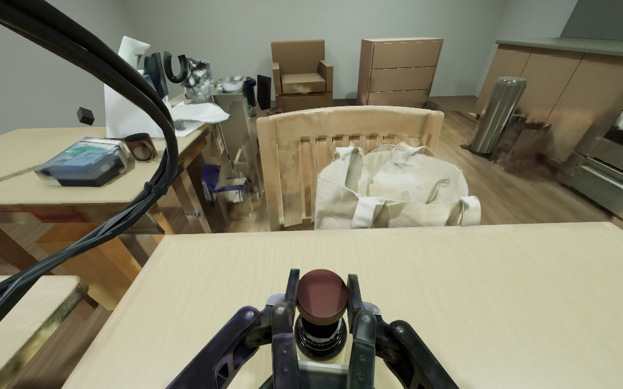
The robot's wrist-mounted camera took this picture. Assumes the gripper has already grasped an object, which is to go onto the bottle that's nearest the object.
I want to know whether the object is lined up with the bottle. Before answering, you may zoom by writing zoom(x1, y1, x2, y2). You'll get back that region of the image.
zoom(280, 260, 380, 360)
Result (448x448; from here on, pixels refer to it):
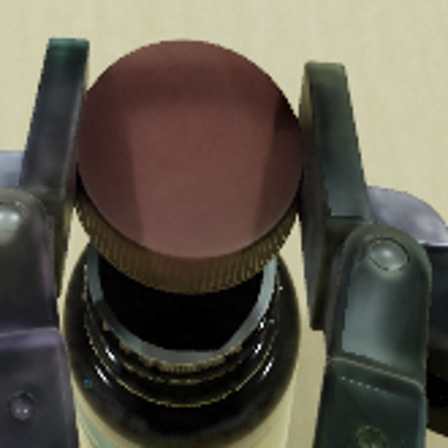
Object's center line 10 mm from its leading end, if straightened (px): (184, 139)
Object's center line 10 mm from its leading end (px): (188, 141)
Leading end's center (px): (185, 170)
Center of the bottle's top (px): (180, 257)
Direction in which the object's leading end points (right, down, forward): [-0.04, 0.79, 0.61]
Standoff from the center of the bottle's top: 17.1 mm
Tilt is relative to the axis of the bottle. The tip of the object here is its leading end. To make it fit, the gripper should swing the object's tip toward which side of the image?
Right
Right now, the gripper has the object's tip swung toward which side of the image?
Left
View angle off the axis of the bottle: 25°
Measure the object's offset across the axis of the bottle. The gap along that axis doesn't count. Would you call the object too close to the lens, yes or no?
No
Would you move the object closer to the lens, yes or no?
Yes
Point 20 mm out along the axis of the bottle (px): (179, 201)
